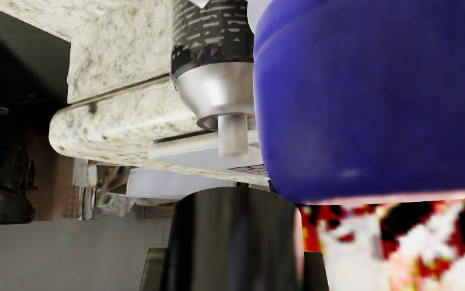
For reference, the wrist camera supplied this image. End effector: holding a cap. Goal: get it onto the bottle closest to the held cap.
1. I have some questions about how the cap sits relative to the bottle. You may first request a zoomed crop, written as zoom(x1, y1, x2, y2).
zoom(150, 51, 390, 291)
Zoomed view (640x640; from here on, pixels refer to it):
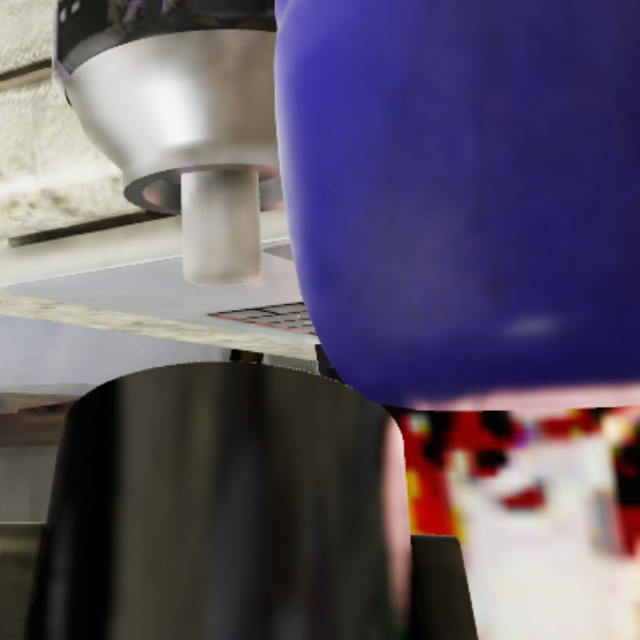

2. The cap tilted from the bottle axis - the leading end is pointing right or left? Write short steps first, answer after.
Leading end at x=230, y=448
20 mm back along its center line: x=226, y=579
If it were straight, that would be at x=235, y=586
The difference has a component of 9.0 px left
At about 6.97 px/mm, that's 9.0 / 6.97 = 1.3 mm
Its rear end leans asin(1.3 / 20) = 4° that way, so its leading end points right
Final answer: Right

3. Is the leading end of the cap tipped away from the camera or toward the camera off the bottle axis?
Away

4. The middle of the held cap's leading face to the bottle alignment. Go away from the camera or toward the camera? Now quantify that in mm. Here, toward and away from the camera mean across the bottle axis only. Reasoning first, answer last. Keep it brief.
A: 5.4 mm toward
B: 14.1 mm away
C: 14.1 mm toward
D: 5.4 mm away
Leading end at x=230, y=448, bottle at x=223, y=281
Gap along the axis ≈ 24.9 mm
Pushed straight on, it lands at x=225, y=287
Its miss has a component of 6.0 px away from the camera
Scale that way ≈ 1.12 px/mm
Offset = 6.0 / 1.12 = 5.4 mm
Final answer: A

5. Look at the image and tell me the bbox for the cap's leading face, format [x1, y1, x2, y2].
[61, 359, 401, 515]

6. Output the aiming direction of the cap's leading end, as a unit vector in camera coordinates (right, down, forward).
[0.04, -0.79, 0.62]

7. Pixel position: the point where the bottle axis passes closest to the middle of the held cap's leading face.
x=229, y=448
